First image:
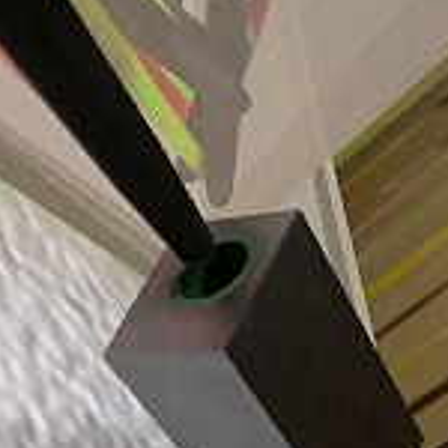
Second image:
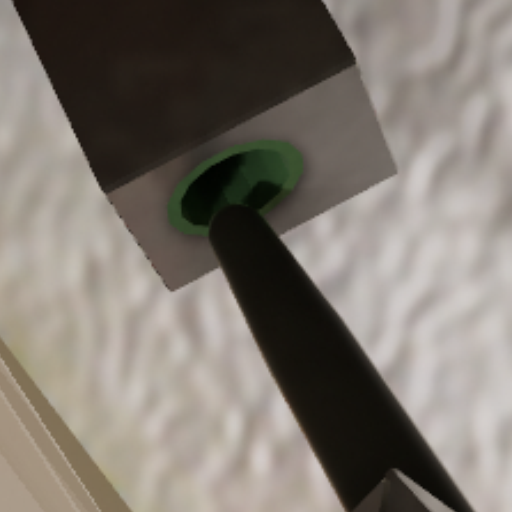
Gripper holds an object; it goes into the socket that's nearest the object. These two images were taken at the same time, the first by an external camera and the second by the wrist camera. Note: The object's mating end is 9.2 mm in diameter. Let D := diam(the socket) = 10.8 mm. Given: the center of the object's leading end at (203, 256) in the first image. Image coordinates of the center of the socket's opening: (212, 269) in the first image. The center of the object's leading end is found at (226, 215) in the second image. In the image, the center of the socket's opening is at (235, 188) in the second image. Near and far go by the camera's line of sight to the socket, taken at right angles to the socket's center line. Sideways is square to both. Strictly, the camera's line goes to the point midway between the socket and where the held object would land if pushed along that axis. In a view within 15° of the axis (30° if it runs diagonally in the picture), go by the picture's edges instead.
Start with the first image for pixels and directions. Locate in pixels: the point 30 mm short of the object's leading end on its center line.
(56, 55)
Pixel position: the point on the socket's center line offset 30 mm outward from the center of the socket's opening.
(73, 56)
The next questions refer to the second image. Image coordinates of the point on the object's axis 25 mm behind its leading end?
(361, 433)
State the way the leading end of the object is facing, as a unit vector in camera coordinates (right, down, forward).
[-0.49, -0.70, 0.52]
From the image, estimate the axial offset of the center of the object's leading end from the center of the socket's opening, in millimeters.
0.8 mm
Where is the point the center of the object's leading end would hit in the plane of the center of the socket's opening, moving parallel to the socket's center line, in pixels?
(223, 208)
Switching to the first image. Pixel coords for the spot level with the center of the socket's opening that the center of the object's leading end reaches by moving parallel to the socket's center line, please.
(205, 260)
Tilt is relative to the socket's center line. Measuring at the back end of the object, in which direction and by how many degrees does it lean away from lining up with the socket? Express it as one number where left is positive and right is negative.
+3°
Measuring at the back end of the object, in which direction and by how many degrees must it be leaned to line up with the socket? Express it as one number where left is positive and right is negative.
-3°
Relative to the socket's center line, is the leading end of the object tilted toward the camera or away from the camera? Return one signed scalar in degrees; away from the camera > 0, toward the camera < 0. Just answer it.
+3
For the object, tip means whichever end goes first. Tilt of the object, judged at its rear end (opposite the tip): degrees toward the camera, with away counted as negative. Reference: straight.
3°
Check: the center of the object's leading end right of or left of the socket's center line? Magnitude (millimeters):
Left, 0.1 mm
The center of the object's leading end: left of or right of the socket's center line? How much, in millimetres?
Left, 0.1 mm
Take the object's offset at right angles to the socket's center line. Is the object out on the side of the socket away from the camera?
Yes
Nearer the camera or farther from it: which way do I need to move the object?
Nearer the camera.
